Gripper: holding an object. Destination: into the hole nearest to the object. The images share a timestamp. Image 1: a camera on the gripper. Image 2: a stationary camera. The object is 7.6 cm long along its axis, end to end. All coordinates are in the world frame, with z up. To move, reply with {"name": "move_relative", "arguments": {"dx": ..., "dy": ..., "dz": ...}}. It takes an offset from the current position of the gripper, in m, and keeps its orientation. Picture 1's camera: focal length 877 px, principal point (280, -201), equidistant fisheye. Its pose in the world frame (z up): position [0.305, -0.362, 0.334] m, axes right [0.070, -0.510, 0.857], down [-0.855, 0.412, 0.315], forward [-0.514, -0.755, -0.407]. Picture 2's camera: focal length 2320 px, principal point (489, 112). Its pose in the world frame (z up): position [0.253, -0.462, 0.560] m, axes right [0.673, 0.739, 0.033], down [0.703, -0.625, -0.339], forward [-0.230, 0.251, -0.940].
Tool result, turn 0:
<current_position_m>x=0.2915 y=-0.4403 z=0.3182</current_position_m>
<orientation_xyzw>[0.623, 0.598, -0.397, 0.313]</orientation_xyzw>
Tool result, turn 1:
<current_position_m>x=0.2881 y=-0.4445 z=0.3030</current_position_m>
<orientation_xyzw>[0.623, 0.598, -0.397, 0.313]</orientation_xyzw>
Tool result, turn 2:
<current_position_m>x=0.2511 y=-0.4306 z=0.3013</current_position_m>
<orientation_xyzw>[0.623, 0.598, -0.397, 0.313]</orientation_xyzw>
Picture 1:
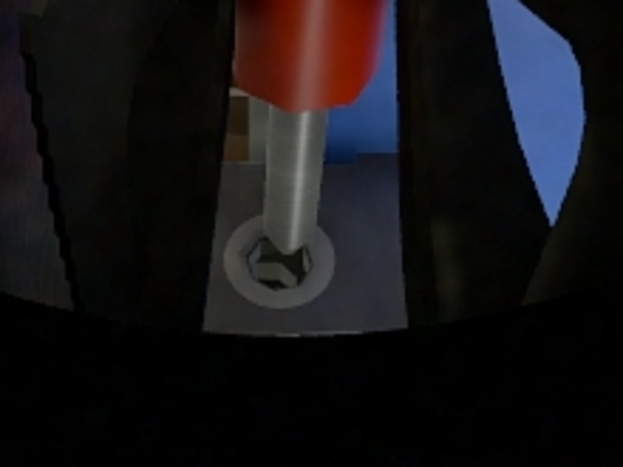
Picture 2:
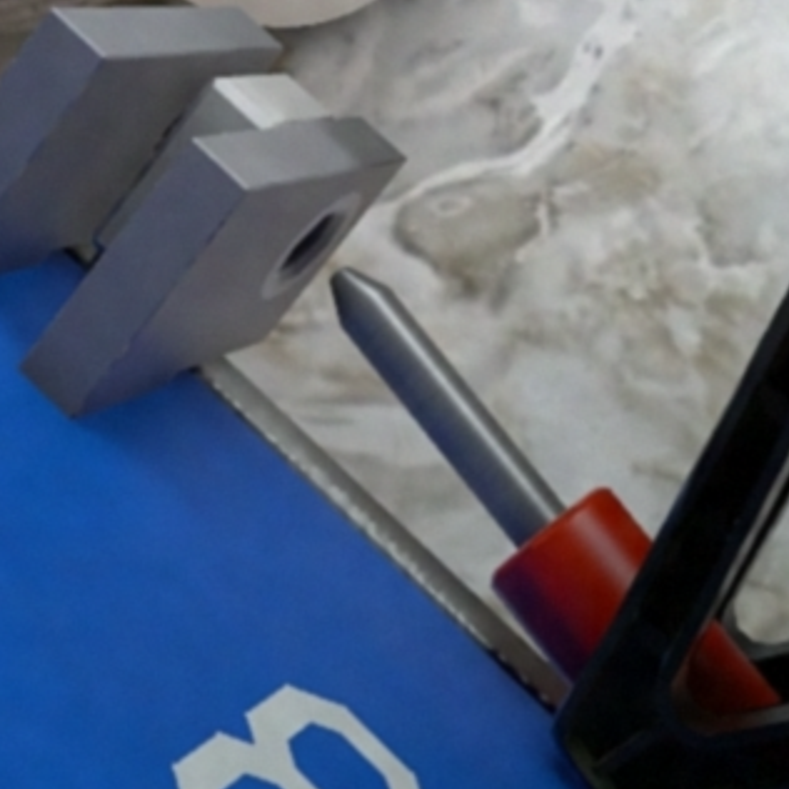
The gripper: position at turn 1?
x=0.2881 y=-0.4445 z=0.3030

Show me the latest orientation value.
[0.623, 0.598, -0.397, 0.313]

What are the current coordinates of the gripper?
x=0.2511 y=-0.4306 z=0.3013

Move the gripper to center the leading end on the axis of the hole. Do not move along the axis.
{"name": "move_relative", "arguments": {"dx": 0.0000, "dy": 0.0004, "dz": -0.0010}}
